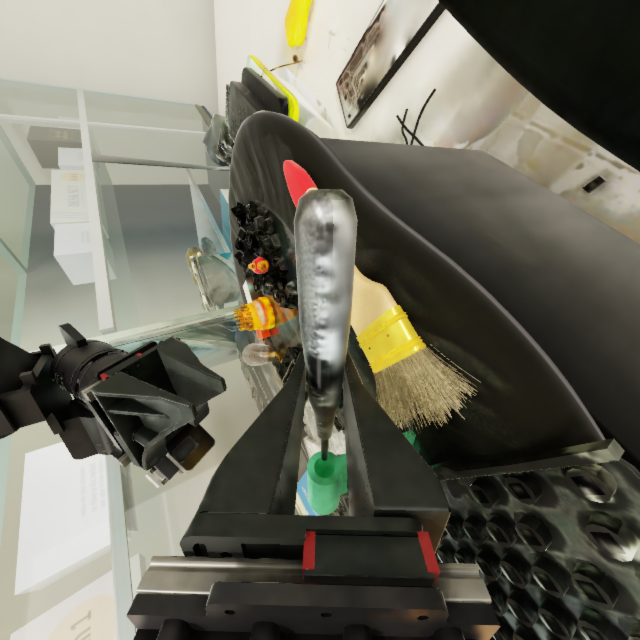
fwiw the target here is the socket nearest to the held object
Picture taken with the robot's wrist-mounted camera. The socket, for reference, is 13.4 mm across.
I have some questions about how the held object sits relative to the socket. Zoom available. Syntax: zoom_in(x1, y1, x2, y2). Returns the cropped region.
zoom_in(270, 420, 370, 520)
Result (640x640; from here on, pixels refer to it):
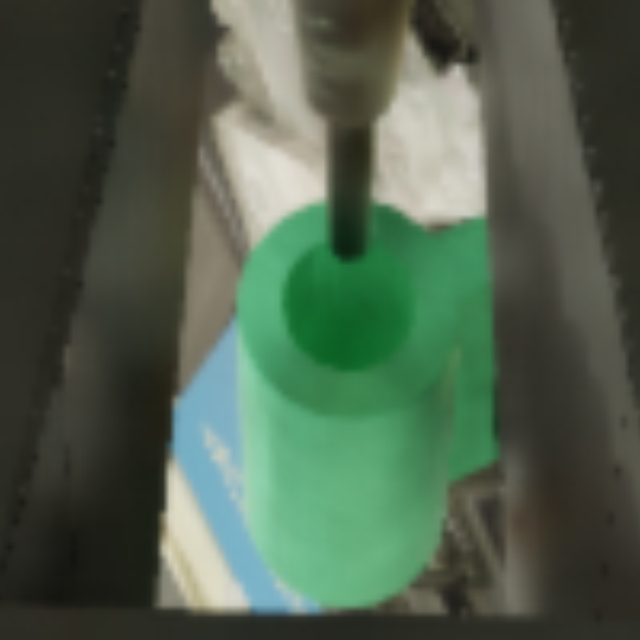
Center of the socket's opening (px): (348, 301)
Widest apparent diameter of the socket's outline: 137 px
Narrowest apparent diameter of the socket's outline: 132 px
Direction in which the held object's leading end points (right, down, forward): [0.01, 0.89, 0.46]
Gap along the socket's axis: 2.9 mm
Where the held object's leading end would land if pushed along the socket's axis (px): (349, 257)

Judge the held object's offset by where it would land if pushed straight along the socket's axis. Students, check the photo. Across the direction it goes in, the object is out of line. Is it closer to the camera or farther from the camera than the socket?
Farther

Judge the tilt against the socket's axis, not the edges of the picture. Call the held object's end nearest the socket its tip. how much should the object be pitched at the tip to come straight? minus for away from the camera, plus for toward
-3°

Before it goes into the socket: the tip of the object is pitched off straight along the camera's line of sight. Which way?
Toward the lens
